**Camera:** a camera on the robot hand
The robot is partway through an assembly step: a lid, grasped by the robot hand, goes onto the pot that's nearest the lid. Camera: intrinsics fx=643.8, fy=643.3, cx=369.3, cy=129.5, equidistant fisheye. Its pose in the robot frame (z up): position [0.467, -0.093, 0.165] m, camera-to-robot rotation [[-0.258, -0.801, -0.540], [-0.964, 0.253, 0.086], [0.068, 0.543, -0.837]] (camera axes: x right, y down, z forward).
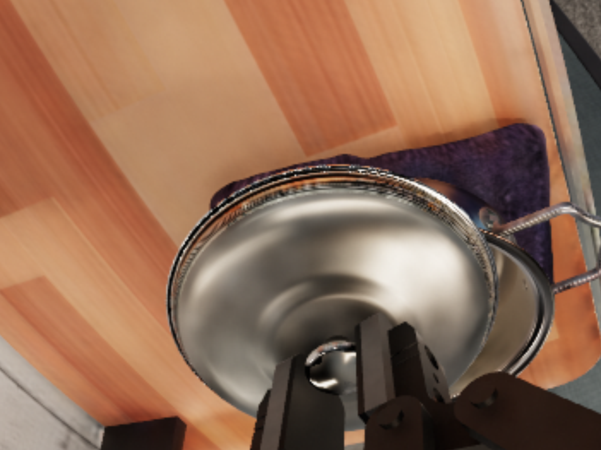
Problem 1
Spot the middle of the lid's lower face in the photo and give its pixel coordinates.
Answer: (334,315)
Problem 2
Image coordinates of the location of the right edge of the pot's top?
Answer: (547,317)
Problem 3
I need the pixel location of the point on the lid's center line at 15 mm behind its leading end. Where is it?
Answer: (338,352)
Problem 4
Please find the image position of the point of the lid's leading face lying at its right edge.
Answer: (498,294)
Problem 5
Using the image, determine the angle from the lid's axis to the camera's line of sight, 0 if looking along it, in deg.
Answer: 39
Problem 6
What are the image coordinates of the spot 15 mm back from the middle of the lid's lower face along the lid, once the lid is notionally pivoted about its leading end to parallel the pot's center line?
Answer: (336,360)
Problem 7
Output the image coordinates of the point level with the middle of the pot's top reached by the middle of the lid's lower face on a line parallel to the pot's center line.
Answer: (333,286)
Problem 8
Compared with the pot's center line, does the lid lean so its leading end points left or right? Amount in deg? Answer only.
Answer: 3 deg left
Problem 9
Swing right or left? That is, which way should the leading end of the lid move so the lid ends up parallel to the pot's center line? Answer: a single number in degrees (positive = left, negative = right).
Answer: -3
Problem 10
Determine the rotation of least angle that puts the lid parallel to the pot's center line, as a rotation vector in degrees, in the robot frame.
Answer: [-5, -10, 0]
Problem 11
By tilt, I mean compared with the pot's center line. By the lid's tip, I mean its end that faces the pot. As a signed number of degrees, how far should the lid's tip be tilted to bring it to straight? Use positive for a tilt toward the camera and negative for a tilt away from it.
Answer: +11°
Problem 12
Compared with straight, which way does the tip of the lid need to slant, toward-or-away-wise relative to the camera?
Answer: Toward the camera
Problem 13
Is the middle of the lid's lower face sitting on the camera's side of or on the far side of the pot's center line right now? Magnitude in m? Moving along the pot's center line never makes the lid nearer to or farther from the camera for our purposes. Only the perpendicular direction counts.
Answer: 0.025 m to the camera's side
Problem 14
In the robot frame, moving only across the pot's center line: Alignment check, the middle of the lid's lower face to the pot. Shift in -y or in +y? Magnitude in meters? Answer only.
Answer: 0.012 m -y
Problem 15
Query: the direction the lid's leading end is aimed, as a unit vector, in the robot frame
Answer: [-0.17, 0.08, -0.98]
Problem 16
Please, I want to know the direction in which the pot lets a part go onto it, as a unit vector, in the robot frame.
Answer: [0.00, 0.00, -1.00]
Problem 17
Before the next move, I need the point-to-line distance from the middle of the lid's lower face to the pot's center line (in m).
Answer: 0.030
